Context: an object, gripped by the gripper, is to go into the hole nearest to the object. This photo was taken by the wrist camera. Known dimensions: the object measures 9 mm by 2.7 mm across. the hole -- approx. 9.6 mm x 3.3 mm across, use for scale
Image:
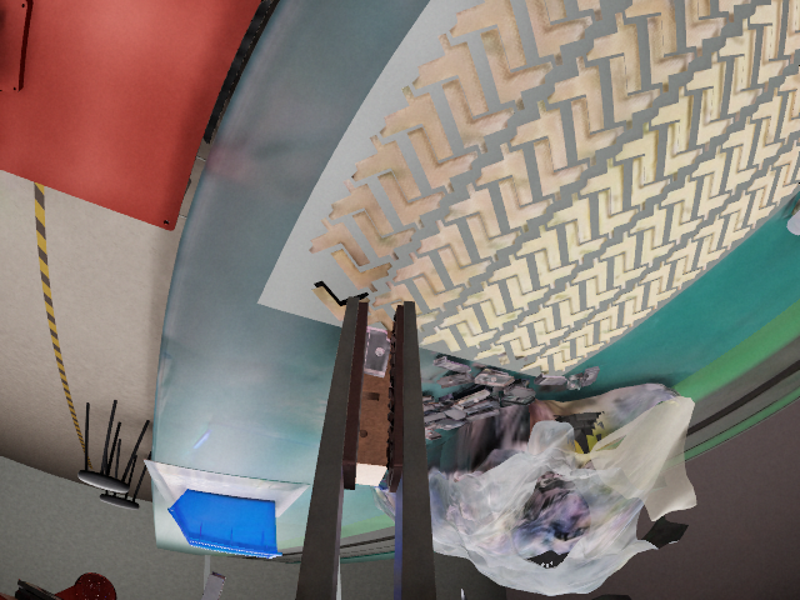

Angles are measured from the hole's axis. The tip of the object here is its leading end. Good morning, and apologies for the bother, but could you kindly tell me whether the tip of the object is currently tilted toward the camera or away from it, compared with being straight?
Toward
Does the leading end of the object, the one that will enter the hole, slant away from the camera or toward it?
toward
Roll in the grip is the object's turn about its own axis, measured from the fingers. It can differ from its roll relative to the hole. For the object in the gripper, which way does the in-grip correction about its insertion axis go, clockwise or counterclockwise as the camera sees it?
counterclockwise
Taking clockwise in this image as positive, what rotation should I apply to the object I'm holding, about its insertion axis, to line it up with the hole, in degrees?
-7°
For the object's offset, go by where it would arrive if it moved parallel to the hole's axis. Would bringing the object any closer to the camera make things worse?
No
